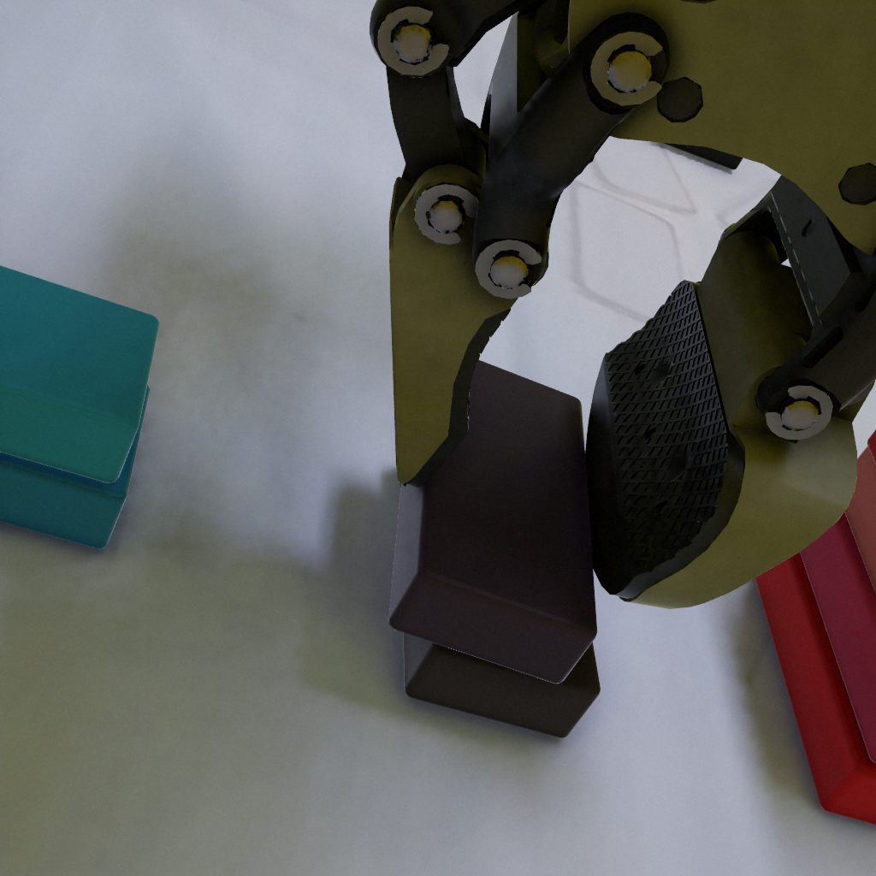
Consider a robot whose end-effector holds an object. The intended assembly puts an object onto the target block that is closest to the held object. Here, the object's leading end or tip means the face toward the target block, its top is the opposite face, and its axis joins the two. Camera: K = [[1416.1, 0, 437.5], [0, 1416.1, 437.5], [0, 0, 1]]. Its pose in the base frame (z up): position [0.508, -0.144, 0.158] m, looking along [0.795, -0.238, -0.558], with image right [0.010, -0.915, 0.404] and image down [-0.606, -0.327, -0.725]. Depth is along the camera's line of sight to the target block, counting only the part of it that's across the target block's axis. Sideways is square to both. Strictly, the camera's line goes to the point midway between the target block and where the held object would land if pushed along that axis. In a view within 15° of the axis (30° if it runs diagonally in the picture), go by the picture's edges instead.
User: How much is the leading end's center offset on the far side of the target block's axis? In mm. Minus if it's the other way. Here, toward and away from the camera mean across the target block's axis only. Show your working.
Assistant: Leading end at (478, 528), target block at (506, 541)
Gap along the axis ≈ 4.1 mm
Pushed straight on, it lands at (467, 545)
Its miss has a component of 24.2 px towards the camera
Scale that way ≈ 3.49 px/mm
Offset = 24.2 / 3.49 = 6.9 mm
Answer: -6.9
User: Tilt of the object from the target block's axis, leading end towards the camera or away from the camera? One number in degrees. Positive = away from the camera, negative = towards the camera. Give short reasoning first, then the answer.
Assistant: Leading end at (478, 528)
10 mm back along its center line: (503, 487)
If it were straight, that would be at (503, 486)
The difference has a component of 0.7 px towards the camera
At about 3.45 px/mm, that's 0.7 / 3.45 = 0.2 mm
Its top leans asin(0.2 / 10) = 1° that way, so its leading end points away from the camera
Answer: 1
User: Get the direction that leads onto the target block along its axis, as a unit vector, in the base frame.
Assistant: [0.00, 0.00, -1.00]
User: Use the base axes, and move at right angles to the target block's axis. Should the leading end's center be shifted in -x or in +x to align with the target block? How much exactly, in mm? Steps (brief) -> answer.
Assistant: Move right ≈ 5.3 mm, along [-0.36, -0.93, 0.00]
Move away from the camera ≈ 6.9 mm, along [0.93, -0.36, 0.00]
x: 5.3 × -0.36 + 6.9 × 0.93 = 4.5 mm
Answer: +x, 4.5 mm
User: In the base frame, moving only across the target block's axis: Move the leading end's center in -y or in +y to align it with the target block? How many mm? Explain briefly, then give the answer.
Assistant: Move right ≈ 5.3 mm, along [-0.36, -0.93, 0.00]
Move away from the camera ≈ 6.9 mm, along [0.93, -0.36, 0.00]
y: 5.3 × -0.93 + 6.9 × -0.36 = -7.4 mm
Answer: -y, 7.4 mm
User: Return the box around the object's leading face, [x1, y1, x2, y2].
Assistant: [385, 393, 561, 689]
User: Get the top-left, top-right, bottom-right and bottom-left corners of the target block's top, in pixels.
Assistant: (422, 409), (565, 456), (606, 695), (433, 647)
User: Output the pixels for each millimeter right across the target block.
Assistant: 5.8
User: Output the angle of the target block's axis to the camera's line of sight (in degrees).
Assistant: 54°
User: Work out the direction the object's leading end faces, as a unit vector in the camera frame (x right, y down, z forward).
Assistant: [-0.40, 0.71, 0.58]
